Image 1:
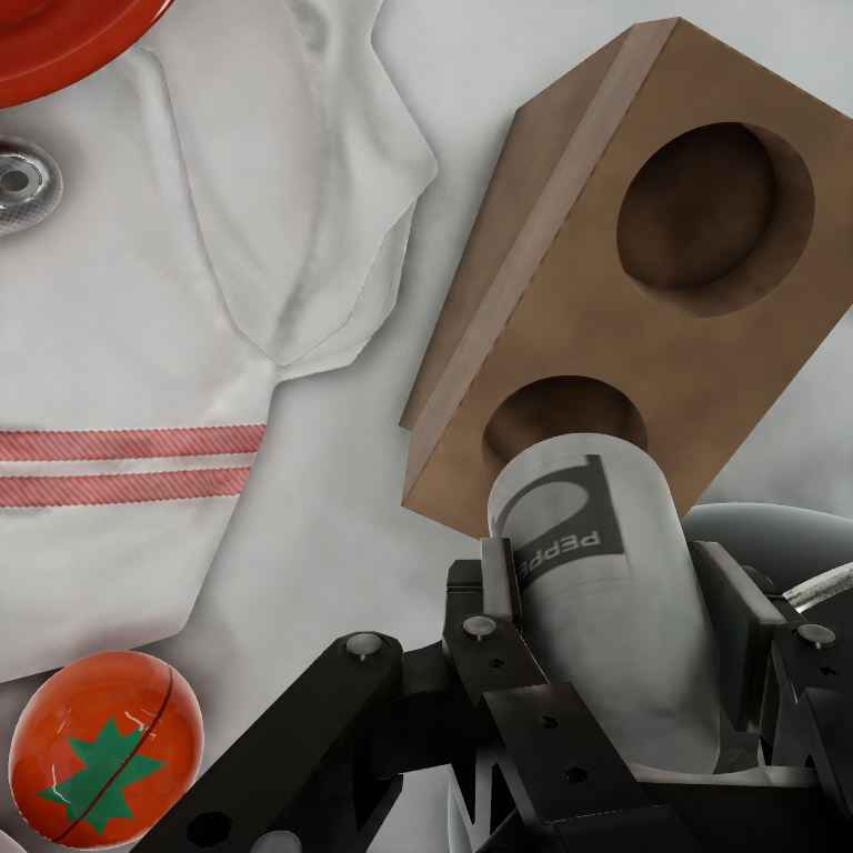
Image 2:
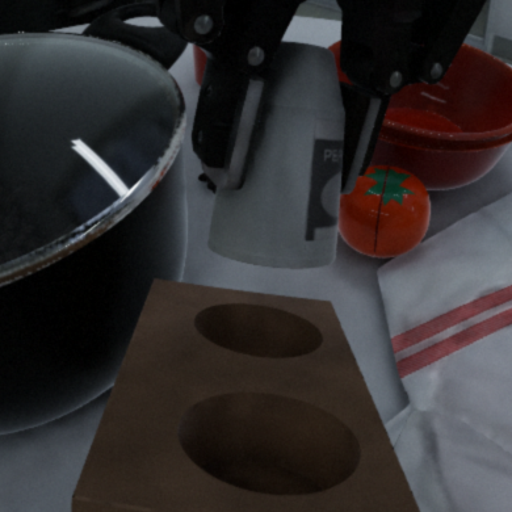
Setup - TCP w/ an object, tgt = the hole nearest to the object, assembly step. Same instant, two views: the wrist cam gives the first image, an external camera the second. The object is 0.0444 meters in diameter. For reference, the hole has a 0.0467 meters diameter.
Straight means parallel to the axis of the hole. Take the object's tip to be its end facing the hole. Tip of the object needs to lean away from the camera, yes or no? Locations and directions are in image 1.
Yes
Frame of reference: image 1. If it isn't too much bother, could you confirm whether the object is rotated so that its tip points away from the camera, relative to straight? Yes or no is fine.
No
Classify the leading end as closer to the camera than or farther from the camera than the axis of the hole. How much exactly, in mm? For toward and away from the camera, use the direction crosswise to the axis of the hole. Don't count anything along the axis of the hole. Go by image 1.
Farther, 0.1 mm
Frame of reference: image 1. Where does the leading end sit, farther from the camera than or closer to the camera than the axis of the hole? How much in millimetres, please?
Farther, 0.1 mm
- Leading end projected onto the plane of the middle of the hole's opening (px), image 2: (258, 328)
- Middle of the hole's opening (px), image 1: (563, 451)
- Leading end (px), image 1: (577, 509)
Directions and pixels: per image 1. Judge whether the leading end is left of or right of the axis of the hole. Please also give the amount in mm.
Left, 0.1 mm
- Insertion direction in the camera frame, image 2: [-0.14, 0.98, 0.12]
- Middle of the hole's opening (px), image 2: (258, 328)
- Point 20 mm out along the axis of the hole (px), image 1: (572, 488)
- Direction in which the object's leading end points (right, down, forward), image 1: [0.04, -0.51, 0.86]
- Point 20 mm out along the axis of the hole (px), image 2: (267, 276)
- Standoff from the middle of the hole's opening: 29.4 mm
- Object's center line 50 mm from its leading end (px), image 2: (287, 107)
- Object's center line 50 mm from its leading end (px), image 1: (613, 667)
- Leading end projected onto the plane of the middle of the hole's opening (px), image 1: (563, 451)
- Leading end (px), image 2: (271, 251)
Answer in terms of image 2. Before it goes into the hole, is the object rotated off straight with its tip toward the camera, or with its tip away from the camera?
It's rotated with its tip toward the camera.
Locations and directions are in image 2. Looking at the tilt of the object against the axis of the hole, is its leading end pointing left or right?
Right
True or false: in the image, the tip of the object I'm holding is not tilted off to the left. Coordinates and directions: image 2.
True
